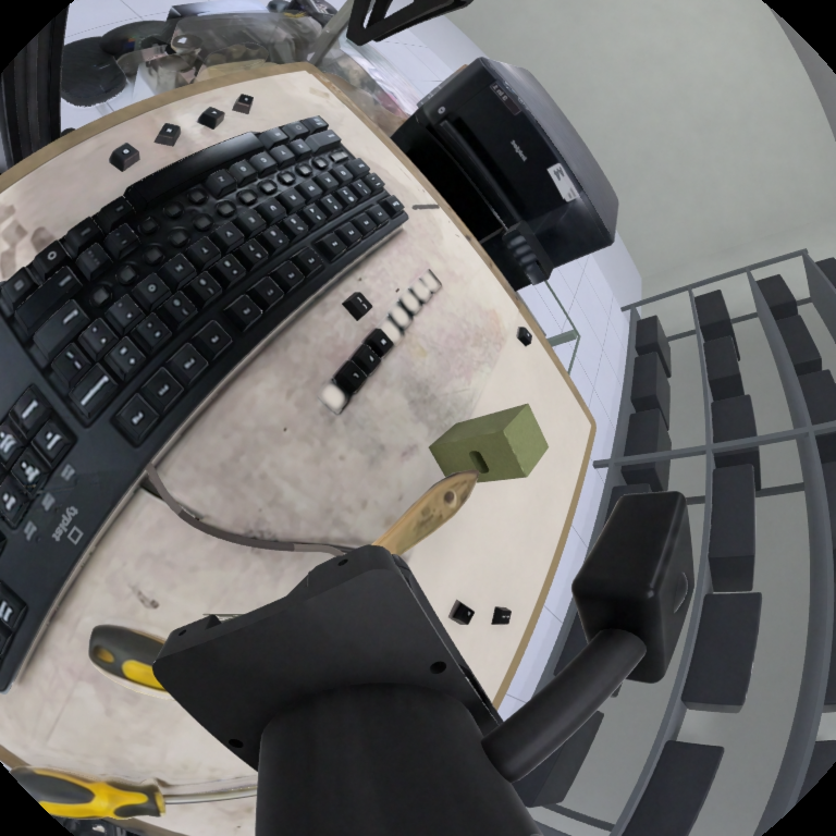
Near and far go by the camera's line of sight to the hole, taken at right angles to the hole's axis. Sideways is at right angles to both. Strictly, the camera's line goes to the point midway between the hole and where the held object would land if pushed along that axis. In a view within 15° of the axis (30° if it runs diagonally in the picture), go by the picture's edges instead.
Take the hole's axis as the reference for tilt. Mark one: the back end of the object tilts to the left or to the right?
left
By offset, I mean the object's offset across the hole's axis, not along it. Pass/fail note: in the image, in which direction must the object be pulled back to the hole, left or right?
Left
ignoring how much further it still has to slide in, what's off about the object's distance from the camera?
it's too close
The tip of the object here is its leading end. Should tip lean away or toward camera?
toward
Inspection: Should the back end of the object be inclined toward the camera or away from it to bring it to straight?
The back end should be inclined 3° away from the camera.
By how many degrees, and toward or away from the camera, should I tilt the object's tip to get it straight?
3 degrees, toward the camera.
